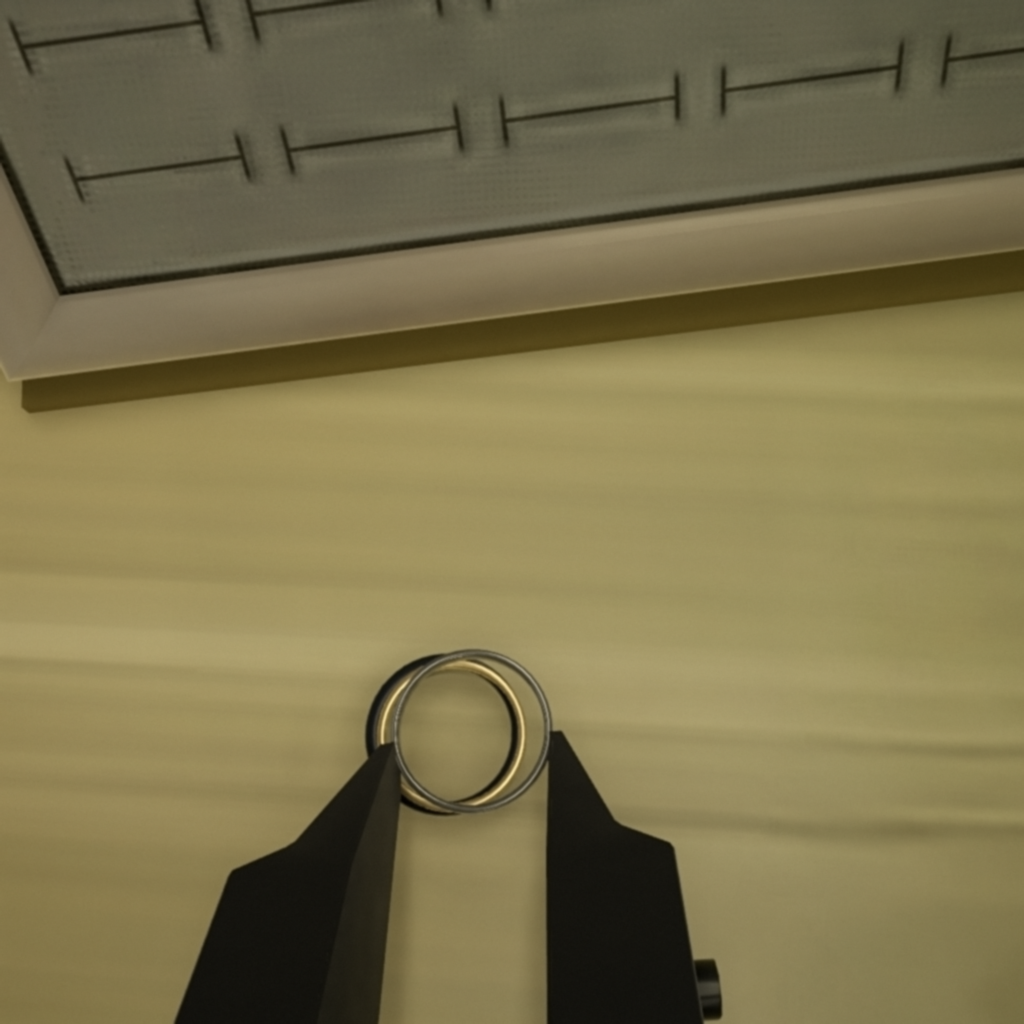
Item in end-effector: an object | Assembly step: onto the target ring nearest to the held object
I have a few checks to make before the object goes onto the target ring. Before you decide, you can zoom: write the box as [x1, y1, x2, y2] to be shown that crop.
[270, 600, 670, 1000]
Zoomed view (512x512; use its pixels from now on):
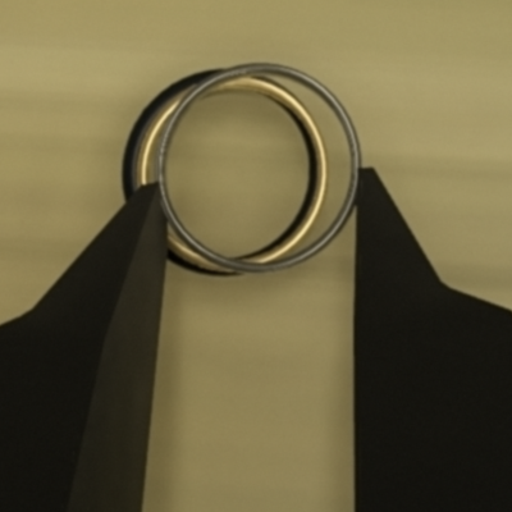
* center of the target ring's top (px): [231, 171]
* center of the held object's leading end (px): [259, 168]
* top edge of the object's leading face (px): [260, 66]
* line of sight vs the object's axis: 9 degrees
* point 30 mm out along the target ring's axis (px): [196, 137]
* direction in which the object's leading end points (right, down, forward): [0.07, 0.31, 0.95]
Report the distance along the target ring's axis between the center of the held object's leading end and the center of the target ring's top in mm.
Can't tell exactly from nearly end-on: roughly 0 to 17 mm. A side view would help.
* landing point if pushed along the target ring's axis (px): [270, 180]
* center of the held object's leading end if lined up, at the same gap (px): [218, 158]
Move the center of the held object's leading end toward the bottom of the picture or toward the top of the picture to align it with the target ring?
up
